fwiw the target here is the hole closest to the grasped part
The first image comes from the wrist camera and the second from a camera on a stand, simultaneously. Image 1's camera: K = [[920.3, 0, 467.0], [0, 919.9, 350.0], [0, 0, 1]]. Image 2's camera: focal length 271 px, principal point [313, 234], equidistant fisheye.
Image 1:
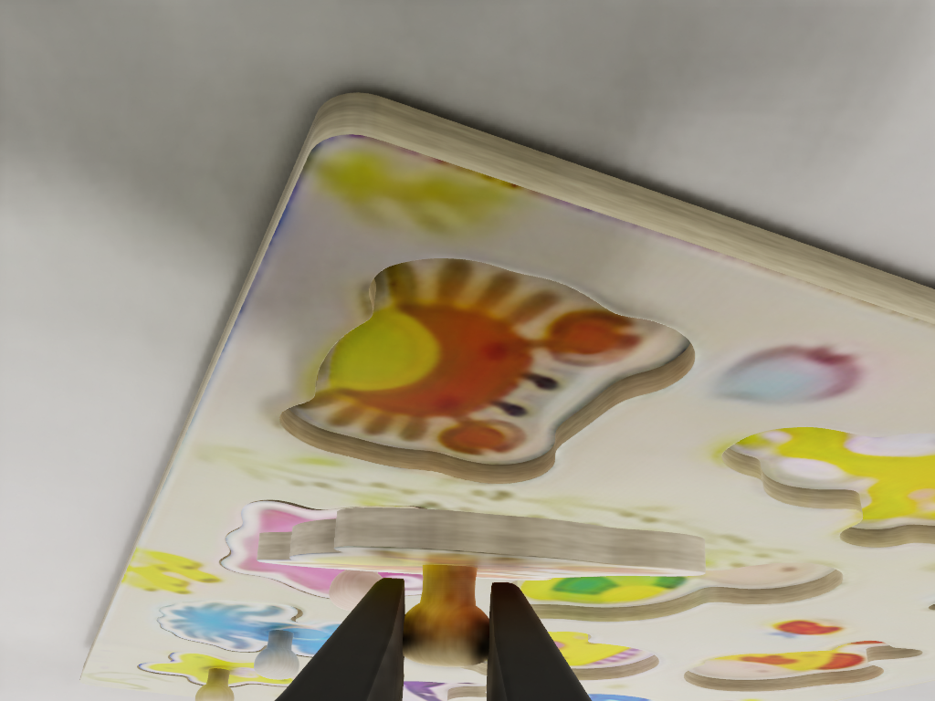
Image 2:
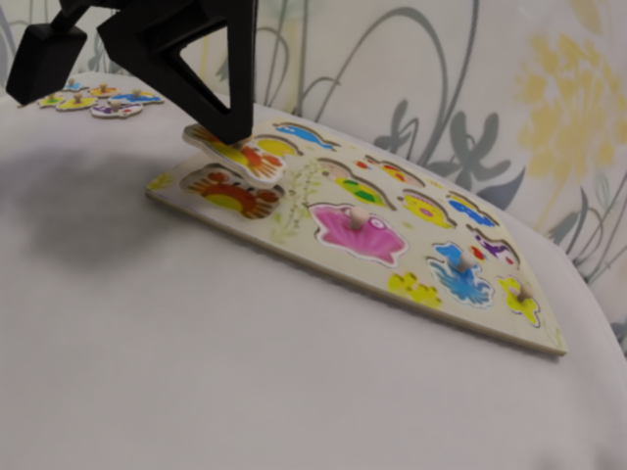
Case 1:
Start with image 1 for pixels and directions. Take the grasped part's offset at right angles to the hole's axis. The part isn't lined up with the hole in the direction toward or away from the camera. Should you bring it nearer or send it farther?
Farther
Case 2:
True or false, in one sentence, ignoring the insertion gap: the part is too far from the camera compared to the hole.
False, it is not too far from the camera.
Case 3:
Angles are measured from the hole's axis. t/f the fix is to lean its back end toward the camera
true
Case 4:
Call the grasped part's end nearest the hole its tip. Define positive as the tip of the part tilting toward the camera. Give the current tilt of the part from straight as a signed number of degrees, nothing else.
15
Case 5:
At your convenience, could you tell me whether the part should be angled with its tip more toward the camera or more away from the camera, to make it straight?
Away
